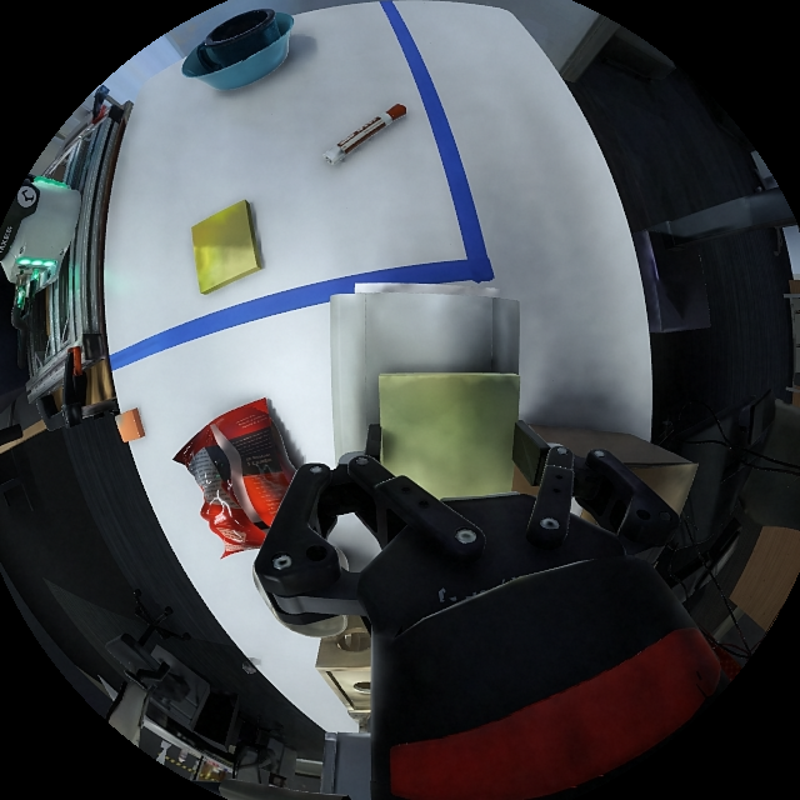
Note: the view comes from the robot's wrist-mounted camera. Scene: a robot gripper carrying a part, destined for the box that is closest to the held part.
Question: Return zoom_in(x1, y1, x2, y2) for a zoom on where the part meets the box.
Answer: zoom_in(130, 140, 540, 550)
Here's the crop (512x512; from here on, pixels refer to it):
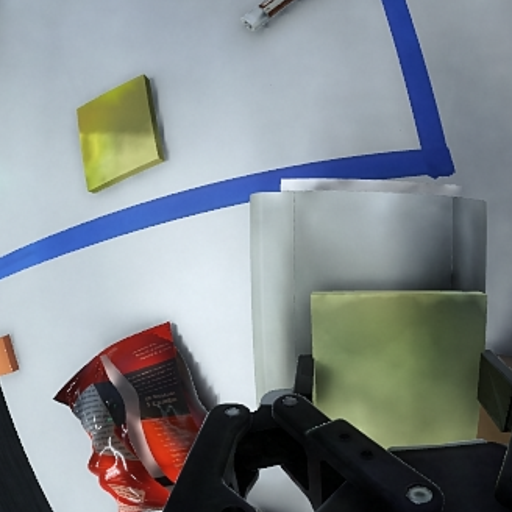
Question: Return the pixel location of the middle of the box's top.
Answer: (373, 311)
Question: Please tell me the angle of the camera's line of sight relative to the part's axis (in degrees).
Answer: 20.5
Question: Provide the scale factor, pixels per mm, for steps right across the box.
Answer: 2.2
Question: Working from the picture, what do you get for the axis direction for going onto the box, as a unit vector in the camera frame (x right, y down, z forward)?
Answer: [-0.04, -0.17, 0.98]
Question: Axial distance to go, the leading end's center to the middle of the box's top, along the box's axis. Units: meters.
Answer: Hard to tell from nearly end-on: about 0.0000 to 0.0070 m. A look from the side would settle it.
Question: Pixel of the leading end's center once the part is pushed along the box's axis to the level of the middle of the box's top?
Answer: (396, 371)
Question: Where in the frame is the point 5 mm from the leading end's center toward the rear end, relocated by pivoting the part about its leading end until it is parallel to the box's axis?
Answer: (400, 377)
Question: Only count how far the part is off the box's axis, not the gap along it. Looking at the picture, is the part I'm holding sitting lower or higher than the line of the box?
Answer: lower
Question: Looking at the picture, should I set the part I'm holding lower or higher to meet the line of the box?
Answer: higher
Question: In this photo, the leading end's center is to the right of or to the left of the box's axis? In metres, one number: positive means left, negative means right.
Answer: -0.0116
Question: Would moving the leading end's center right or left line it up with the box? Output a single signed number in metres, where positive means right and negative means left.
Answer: -0.0116
